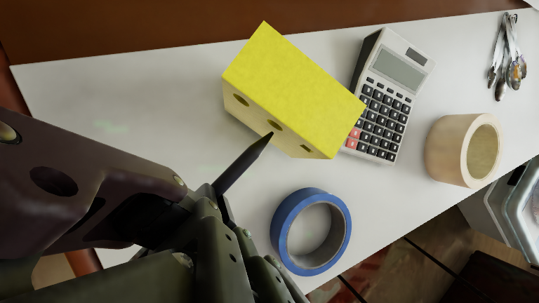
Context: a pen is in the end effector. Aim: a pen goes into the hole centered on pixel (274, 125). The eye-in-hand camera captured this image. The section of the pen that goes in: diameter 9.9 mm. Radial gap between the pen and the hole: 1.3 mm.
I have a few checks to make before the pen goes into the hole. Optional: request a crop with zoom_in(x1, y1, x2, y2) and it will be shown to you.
zoom_in(210, 90, 310, 190)
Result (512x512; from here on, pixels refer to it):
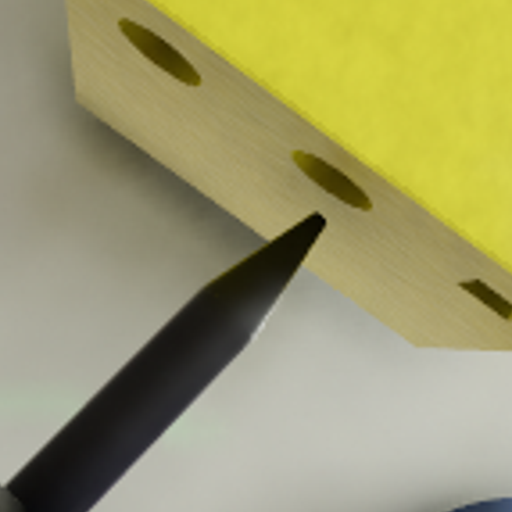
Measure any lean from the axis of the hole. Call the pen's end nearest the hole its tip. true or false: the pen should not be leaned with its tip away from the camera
true
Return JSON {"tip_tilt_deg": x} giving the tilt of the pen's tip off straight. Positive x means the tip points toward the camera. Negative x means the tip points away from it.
{"tip_tilt_deg": -8.2}
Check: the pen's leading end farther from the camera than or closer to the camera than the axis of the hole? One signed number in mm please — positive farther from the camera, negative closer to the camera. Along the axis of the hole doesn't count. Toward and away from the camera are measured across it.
+11.8
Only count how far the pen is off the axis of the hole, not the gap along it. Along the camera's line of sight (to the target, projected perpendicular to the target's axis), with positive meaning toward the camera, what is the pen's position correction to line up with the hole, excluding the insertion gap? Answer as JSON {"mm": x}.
{"mm": 11.8}
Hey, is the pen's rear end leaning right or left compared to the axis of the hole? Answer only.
left
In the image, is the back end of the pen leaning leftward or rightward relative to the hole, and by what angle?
Leftward, 9.0°
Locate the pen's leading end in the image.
[320, 218]
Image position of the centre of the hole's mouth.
[331, 180]
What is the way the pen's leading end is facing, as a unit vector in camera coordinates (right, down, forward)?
[0.66, -0.70, 0.27]
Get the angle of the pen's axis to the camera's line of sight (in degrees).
70.0°
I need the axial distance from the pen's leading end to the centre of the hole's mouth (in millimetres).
2.3 mm
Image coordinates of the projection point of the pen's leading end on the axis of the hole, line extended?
[321, 195]
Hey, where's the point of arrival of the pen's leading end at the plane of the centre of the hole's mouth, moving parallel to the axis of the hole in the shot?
[329, 204]
